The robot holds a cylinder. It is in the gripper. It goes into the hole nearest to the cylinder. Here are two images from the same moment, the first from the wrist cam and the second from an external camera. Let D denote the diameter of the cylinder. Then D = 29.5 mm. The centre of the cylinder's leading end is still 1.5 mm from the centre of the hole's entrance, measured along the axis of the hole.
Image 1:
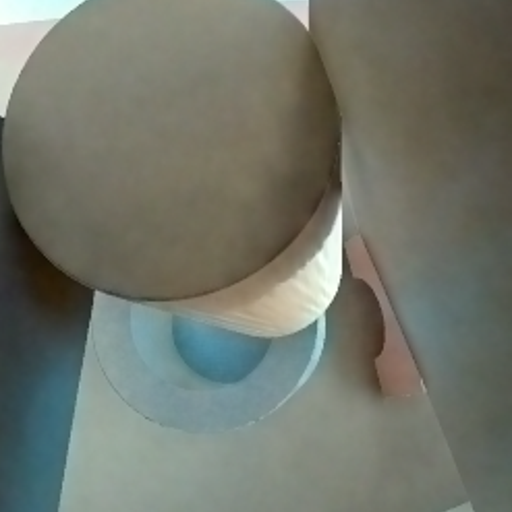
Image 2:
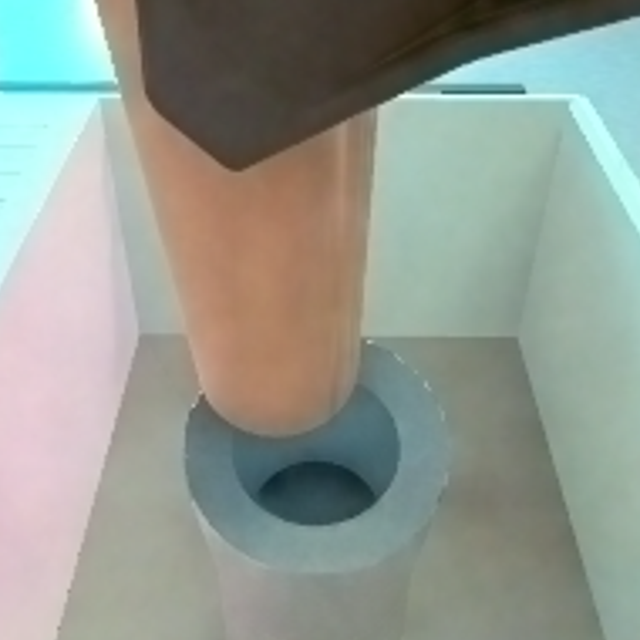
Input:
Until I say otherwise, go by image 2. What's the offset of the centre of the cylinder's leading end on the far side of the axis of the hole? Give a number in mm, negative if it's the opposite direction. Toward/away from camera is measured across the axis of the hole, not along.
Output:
16.4

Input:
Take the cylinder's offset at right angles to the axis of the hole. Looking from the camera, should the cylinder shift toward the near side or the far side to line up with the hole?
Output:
Near side
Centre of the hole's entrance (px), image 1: [201, 317]
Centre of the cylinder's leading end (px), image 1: [268, 264]
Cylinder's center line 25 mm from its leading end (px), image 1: [254, 245]
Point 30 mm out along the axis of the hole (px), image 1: [168, 308]
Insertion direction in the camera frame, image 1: [0.19, 0.24, 0.95]
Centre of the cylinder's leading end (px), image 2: [278, 364]
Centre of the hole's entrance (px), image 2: [315, 446]
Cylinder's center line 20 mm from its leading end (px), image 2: [271, 297]
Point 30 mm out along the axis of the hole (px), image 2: [316, 355]
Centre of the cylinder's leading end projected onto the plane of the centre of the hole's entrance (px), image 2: [278, 368]
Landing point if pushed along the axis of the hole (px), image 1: [269, 265]
